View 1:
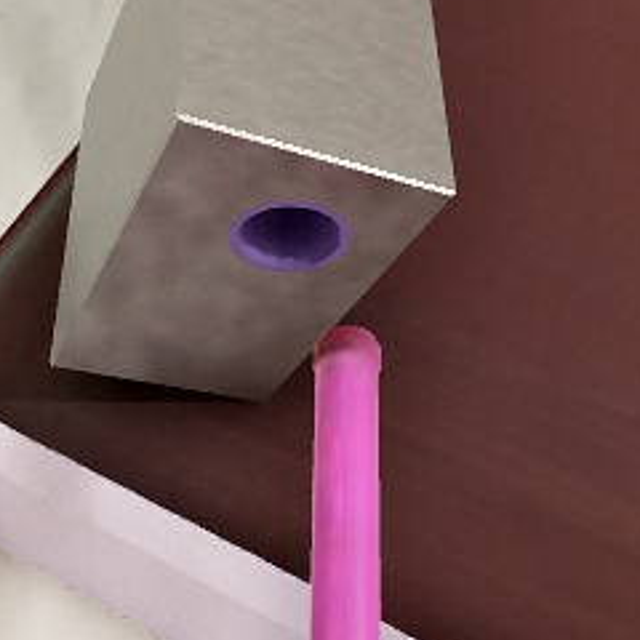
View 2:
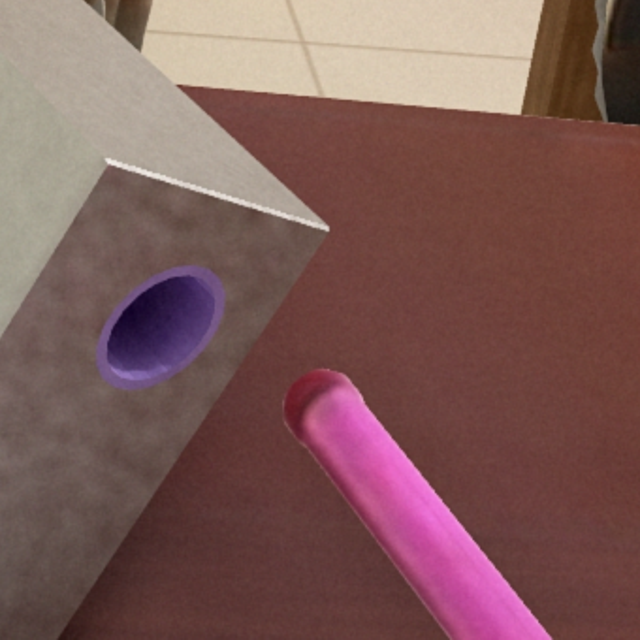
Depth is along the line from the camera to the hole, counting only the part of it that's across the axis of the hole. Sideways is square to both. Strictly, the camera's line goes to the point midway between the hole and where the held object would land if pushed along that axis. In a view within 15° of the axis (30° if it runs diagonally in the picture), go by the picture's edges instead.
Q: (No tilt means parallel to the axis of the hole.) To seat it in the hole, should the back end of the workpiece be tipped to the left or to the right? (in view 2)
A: right
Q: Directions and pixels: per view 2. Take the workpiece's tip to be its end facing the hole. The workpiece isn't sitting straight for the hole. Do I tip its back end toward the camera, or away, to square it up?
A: Toward
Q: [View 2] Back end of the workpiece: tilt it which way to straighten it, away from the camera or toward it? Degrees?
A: Toward the camera, 2°
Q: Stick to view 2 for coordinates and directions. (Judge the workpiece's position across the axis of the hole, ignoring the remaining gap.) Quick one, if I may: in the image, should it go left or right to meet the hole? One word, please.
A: left
